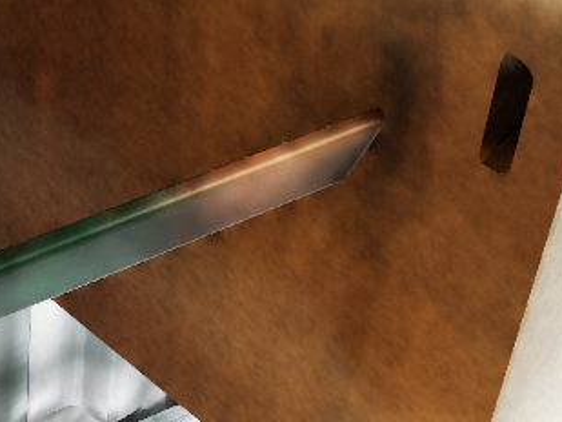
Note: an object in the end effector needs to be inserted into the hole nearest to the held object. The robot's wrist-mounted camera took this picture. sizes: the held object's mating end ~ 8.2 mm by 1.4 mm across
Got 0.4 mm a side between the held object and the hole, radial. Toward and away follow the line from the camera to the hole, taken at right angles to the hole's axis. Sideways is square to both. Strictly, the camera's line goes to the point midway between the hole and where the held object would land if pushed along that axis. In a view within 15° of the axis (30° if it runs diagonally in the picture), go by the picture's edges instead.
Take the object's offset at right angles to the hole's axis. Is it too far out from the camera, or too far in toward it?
Too far out from the camera, 7.5 mm.

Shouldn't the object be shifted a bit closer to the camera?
Yes

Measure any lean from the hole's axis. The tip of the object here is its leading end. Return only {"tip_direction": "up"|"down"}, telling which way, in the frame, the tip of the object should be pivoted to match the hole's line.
{"tip_direction": "up"}

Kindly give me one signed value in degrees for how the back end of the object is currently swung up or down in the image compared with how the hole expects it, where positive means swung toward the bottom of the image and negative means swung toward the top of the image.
-16.6°

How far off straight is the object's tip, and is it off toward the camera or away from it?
5.1°, toward the camera

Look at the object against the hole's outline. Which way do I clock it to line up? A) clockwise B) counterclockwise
B
